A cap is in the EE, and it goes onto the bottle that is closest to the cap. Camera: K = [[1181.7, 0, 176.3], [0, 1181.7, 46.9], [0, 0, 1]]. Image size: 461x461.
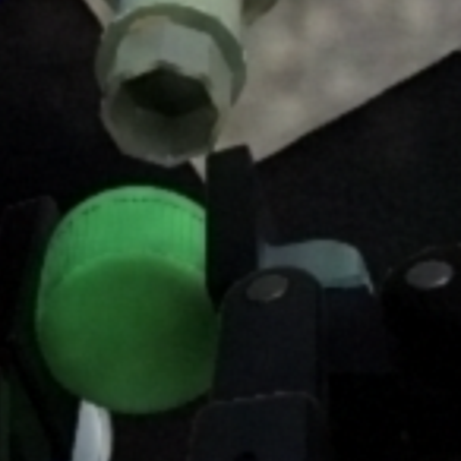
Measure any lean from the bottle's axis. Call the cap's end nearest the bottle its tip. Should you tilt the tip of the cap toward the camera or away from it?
toward
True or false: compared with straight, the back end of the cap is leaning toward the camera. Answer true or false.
true
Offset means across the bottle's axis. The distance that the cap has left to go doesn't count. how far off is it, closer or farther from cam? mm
farther, 2.7 mm
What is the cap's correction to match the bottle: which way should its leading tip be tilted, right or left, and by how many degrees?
Right, 4 degrees
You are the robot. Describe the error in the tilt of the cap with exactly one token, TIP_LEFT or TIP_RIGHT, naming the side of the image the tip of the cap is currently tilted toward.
TIP_LEFT
